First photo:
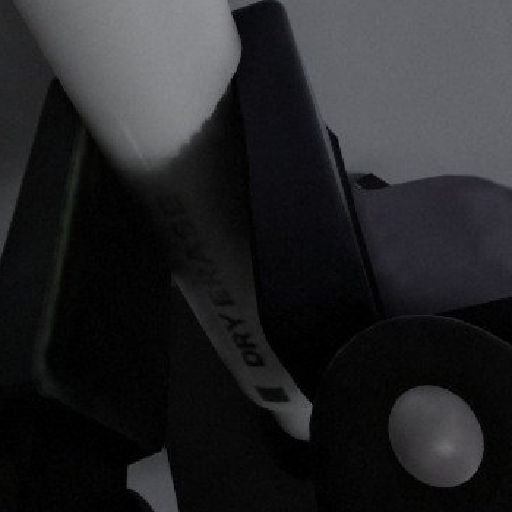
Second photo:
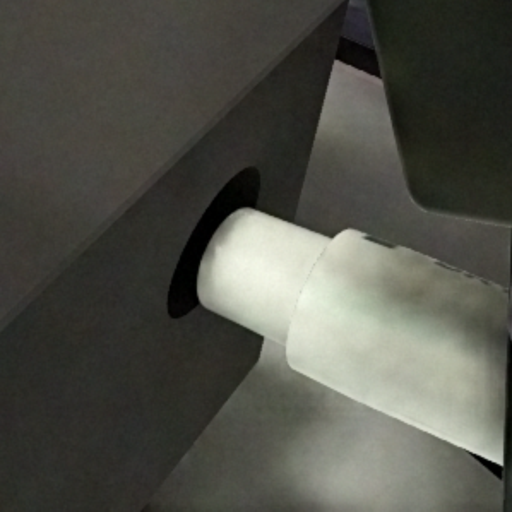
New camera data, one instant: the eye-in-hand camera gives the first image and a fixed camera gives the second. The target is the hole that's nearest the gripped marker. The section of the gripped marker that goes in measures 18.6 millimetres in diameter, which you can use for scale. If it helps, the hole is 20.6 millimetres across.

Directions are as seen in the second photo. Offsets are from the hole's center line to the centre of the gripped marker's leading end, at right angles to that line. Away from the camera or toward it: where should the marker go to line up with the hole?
Toward it
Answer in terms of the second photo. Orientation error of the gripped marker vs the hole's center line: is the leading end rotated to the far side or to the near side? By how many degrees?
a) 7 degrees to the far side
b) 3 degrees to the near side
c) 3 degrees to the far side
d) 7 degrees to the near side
a
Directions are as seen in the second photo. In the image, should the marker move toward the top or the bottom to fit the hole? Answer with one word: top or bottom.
top
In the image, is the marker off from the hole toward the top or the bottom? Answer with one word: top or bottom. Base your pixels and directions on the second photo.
bottom
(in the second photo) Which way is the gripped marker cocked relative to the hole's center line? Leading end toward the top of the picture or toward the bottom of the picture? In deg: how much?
Down, 5 degrees
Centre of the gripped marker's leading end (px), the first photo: (311, 400)
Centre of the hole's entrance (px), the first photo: (318, 412)
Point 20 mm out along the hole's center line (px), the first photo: (274, 327)
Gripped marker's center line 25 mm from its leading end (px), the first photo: (267, 306)
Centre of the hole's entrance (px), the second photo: (215, 242)
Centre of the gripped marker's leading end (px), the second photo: (222, 255)
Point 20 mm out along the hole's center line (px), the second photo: (358, 318)
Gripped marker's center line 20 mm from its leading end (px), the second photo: (367, 316)
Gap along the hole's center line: 1 mm
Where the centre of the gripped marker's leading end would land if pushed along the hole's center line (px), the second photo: (213, 250)
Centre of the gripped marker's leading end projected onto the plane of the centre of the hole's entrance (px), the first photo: (314, 405)
